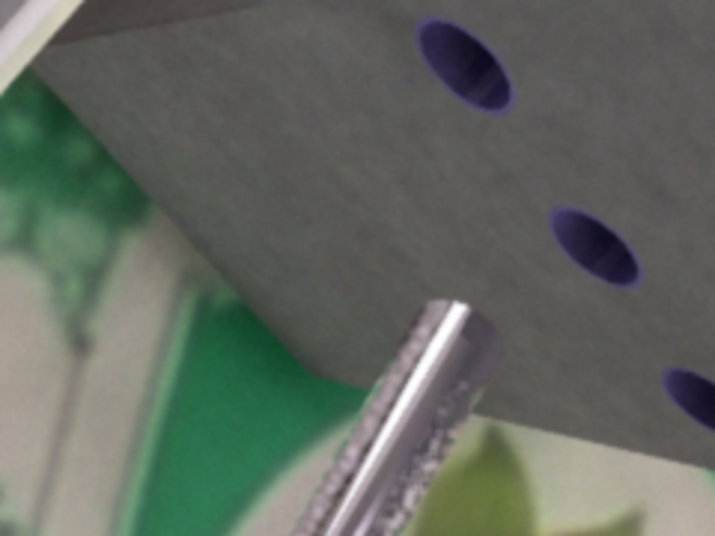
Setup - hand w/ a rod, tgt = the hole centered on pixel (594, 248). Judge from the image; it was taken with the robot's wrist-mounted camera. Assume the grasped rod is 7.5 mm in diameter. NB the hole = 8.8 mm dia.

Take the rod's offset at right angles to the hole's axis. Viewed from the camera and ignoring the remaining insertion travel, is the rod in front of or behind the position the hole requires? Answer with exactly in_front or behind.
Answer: in_front
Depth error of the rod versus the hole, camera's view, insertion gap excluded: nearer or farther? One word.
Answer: nearer
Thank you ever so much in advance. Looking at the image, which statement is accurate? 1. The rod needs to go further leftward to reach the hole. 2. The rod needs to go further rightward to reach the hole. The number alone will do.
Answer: 2
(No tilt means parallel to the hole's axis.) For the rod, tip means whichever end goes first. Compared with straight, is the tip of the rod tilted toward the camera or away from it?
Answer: The tip is tilted 13° away from the camera.
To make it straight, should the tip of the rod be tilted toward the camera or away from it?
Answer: The tip should be tilted 13° toward the camera.
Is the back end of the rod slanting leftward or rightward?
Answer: It slants rightward.
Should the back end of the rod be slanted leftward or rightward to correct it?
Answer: It should be slanted leftward.
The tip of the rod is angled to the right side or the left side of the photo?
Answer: It is angled to the left side.
